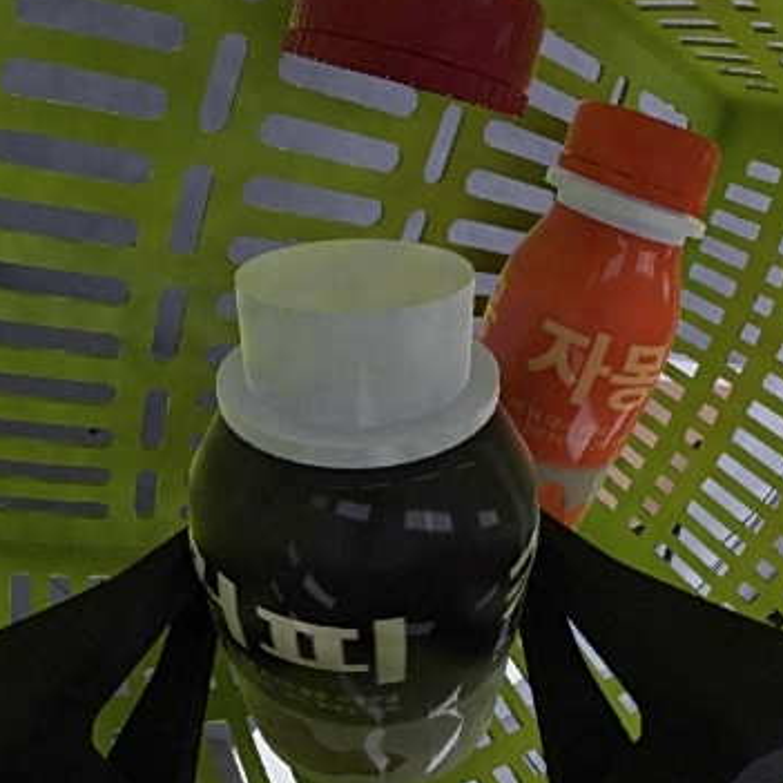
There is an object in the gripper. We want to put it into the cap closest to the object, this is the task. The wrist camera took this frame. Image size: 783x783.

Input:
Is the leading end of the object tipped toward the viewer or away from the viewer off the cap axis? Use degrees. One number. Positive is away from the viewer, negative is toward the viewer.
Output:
+1.5
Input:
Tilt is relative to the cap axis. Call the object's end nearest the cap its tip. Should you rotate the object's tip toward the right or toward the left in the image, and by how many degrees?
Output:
Toward the right, 15.9°
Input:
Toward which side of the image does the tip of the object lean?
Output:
Left
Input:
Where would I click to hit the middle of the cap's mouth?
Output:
[401, 82]
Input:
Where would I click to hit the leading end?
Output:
[354, 268]
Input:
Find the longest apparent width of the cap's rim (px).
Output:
228 px
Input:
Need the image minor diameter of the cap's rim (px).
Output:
5 px
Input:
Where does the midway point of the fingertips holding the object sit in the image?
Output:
[365, 534]
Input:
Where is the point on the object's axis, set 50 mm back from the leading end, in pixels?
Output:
[364, 529]
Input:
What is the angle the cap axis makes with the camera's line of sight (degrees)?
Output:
89.3 degrees
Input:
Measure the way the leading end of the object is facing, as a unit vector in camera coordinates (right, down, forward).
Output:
[-0.01, -0.96, -0.27]
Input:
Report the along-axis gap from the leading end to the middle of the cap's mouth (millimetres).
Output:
26.9 mm
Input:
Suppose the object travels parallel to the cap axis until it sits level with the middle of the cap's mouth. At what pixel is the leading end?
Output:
[405, 82]
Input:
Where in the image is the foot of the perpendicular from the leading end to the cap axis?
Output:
[358, 240]
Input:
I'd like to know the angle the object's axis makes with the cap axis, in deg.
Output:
16.0 degrees
